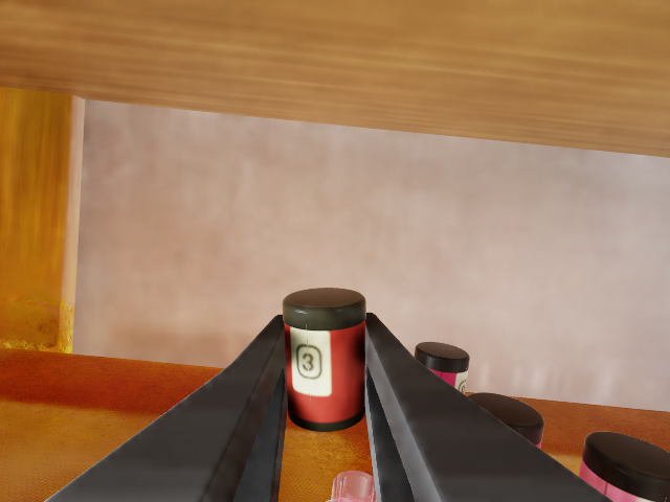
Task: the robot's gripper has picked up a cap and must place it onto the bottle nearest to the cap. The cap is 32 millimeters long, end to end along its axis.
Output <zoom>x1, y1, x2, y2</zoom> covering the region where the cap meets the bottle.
<zoom>140, 142, 500, 502</zoom>
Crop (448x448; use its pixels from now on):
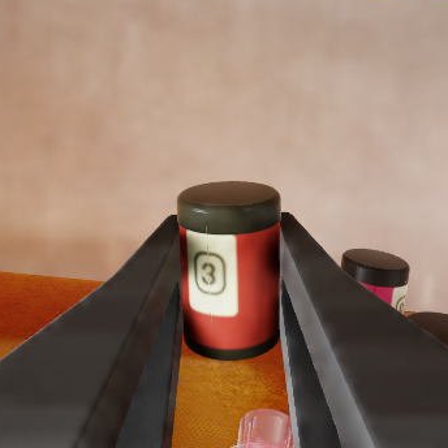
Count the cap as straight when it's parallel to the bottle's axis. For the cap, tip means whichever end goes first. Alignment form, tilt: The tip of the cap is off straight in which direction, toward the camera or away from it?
The tip is off straight by 4° away from the camera.
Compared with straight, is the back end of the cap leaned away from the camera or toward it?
Toward the camera
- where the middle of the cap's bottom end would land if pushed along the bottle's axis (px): (223, 409)
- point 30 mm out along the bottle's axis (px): (286, 294)
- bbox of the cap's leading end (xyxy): [183, 308, 281, 360]
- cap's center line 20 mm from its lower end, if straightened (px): (242, 244)
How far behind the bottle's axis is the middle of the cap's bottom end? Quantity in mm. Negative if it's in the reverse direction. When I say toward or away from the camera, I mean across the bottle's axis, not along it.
3.8
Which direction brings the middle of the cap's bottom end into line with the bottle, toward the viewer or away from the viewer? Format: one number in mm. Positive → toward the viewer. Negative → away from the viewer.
3.8
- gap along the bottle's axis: 18.2 mm
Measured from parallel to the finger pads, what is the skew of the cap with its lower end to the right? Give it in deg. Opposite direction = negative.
0
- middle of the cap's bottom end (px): (232, 332)
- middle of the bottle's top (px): (269, 427)
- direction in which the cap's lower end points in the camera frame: [0.02, 0.99, 0.16]
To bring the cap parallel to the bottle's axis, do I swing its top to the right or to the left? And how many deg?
7° right
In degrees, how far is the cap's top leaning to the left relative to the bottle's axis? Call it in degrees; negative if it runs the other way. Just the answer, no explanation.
7
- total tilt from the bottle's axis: 8°
